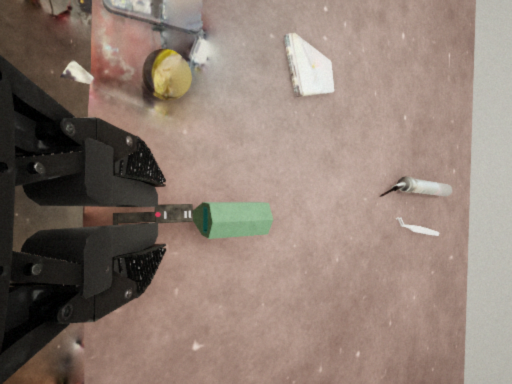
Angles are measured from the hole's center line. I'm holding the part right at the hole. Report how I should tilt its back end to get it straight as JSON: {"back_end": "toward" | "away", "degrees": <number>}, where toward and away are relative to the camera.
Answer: {"back_end": "toward", "degrees": 7.8}
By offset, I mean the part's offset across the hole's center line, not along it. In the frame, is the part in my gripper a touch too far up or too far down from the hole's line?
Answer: up
